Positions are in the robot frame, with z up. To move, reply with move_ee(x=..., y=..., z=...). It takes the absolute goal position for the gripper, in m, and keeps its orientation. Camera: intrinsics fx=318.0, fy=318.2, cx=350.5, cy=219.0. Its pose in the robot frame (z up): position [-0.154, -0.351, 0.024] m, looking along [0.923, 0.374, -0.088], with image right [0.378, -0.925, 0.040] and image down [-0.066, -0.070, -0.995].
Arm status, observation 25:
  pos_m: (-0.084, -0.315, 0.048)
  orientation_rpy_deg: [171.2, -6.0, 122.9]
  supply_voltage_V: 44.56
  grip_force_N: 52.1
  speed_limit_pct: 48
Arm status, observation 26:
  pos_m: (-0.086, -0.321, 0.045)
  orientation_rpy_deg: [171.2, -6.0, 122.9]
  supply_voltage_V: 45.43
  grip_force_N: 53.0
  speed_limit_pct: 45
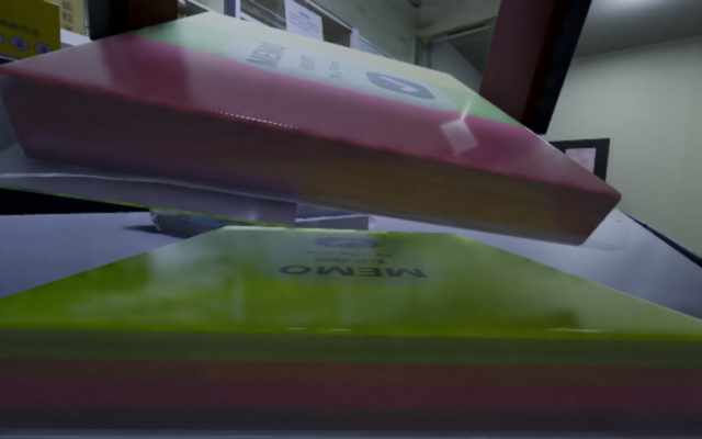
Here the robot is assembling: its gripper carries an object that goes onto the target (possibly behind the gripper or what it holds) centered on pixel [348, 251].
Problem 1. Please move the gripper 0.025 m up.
move_ee(x=-0.086, y=-0.321, z=0.070)

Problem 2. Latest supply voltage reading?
45.43 V
